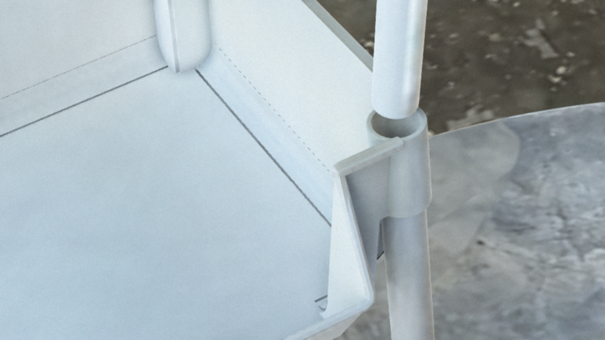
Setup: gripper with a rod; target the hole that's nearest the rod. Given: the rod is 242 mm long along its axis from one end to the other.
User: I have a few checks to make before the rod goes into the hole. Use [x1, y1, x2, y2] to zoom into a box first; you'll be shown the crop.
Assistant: [280, 0, 510, 230]
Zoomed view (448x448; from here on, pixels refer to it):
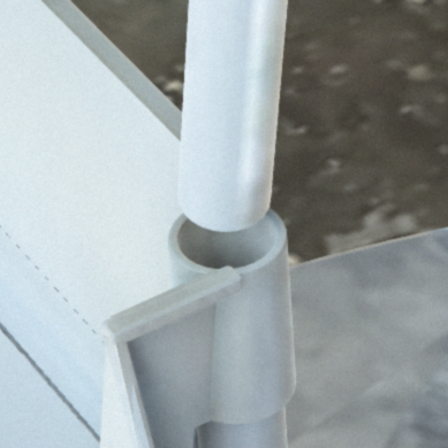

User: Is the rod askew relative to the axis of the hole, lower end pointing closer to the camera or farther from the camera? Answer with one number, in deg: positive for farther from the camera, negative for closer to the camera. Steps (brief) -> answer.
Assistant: Lower end at (224, 198)
30 mm back along its center line: (234, 59)
If it were straight, that would be at (212, 45)
The difference has a component of 13.9 px closer to the camera
At about 4.19 px/mm, that's 13.9 / 4.19 = 3.3 mm
Its upper end leans asin(3.3 / 30) = 6° that way, so its lower end points farther from the camera
=> +6

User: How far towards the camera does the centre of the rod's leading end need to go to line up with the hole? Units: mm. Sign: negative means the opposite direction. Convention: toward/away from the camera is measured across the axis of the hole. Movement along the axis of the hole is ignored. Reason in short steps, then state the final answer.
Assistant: Lower end at (224, 198), hole at (226, 235)
Gap along the axis ≈ 3.6 mm
Pushed straight in, it lands at (225, 216)
Its miss has a component of 19.6 px farther from the camera
Scale that way ≈ 4.25 px/mm
Offset = 19.6 / 4.25 = 4.6 mm
=> +4.6

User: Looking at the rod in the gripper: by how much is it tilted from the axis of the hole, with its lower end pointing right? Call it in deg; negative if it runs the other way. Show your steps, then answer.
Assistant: Lower end at (224, 198)
30 mm back along its center line: (234, 59)
If it were straight, that would be at (212, 45)
The difference has a component of 20.7 px right
At about 6.78 px/mm, that's 20.7 / 6.78 = 3.1 mm
Its upper end leans asin(3.1 / 30) = 6° that way, so its lower end points left
=> -6

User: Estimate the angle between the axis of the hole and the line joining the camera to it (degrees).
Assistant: 49 deg
